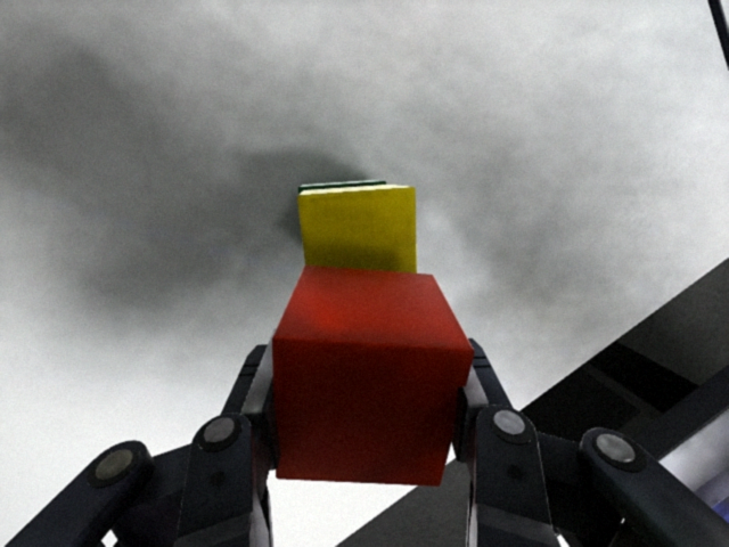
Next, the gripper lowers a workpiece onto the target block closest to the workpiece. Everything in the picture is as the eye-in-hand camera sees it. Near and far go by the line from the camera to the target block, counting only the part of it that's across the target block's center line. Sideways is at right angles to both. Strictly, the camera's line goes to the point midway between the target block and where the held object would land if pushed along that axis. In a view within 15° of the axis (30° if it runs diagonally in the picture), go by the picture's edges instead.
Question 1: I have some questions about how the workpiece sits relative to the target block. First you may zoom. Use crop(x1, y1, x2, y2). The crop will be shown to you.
crop(170, 100, 570, 500)
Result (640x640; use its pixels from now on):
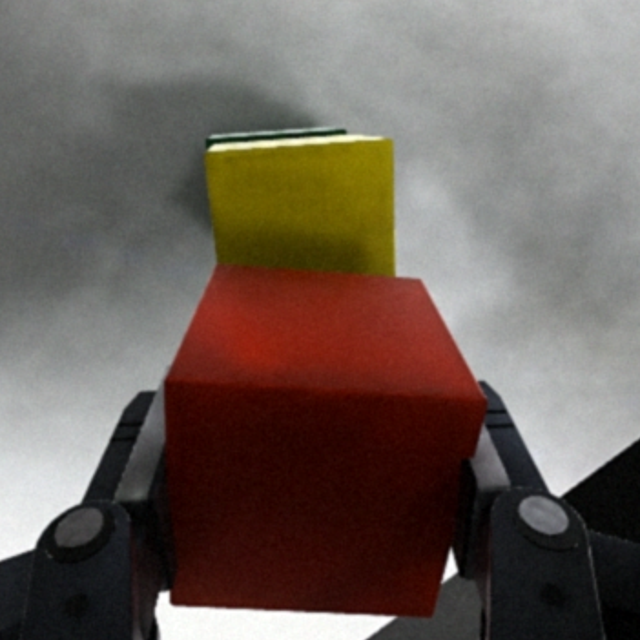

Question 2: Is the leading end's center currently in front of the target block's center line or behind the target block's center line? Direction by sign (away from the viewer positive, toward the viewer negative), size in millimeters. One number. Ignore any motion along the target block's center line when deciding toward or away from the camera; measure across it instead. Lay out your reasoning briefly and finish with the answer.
Leading end at [311, 359], target block at [306, 239]
Gap along the axis ≈ 16.4 mm
Pushed straight on, it lands at [303, 334]
Its miss has a component of 86.9 px away from the viewer
Scale that way ≈ 3.41 px/mm
Offset = 86.9 / 3.41 = 25.5 mm
=> +25.5

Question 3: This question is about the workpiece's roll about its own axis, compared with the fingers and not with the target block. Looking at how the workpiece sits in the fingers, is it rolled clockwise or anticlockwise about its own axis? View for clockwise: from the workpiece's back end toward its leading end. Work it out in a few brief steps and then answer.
Across its leading end, its midline runs from [213, 353] to [406, 366]
Square in the fingers, that would run from [214, 363] to [407, 355]
So it's rolled about 7° clockwise
=> Clockwise

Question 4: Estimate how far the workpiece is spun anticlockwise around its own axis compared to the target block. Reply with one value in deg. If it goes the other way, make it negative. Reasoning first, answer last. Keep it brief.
Across its leading end, its midline runs from [213, 353] to [406, 366]
Matched to the target block, that would run from [214, 364] to [407, 354]
So it's rolled about 8° clockwise
=> -8

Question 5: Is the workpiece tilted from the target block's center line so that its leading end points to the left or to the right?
Right

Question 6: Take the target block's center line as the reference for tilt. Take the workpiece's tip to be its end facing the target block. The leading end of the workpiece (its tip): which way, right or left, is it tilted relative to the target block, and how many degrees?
Right, 9°

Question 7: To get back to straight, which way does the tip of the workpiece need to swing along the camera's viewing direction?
Away from the camera

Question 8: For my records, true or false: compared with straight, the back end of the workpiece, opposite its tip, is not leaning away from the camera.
False

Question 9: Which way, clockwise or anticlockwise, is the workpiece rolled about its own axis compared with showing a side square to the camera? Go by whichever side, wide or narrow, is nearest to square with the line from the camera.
Clockwise

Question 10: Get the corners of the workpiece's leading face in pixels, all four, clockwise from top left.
[215, 261], [422, 277], [392, 443], [212, 432]

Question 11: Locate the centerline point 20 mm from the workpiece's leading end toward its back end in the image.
[312, 407]

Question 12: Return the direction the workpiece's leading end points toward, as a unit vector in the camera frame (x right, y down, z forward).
[-0.01, -0.38, 0.92]

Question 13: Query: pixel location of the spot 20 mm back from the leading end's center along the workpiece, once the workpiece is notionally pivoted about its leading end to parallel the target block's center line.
[323, 399]

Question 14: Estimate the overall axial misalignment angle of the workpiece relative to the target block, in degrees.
9
